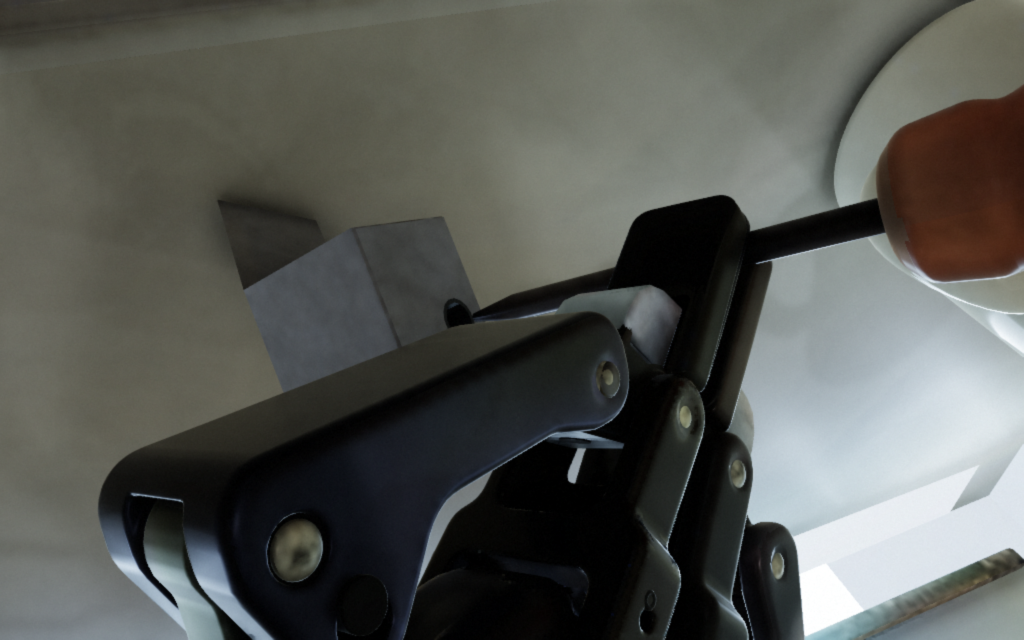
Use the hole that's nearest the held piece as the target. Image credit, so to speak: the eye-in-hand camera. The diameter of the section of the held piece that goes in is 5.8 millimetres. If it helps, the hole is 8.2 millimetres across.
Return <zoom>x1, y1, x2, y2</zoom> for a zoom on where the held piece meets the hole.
<zoom>410, 230, 590, 410</zoom>
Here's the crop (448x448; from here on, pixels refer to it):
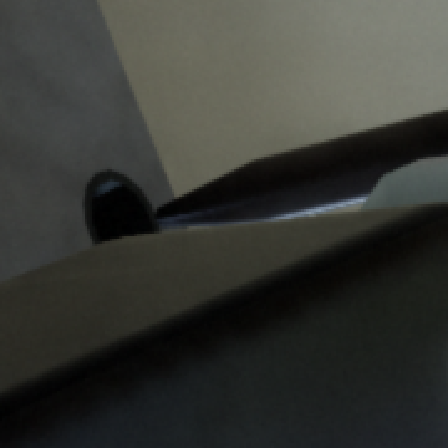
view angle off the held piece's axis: 51°
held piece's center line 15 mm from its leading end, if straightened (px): [294, 159]

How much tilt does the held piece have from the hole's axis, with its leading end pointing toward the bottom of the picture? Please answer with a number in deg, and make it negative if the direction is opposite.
-7

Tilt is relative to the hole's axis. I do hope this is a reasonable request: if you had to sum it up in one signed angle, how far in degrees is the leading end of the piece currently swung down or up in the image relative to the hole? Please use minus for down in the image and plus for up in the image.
+7°
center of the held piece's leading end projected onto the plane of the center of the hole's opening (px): [149, 222]
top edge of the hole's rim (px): [104, 181]
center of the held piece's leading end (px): [162, 217]

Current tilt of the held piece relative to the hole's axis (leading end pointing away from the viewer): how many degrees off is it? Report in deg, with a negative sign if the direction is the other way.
4
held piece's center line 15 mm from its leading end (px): [295, 183]

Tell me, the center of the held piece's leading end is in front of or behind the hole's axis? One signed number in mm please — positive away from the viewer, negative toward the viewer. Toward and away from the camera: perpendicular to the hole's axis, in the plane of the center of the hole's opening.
3.8
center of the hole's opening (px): [123, 224]
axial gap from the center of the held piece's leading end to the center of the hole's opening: 1.5 mm
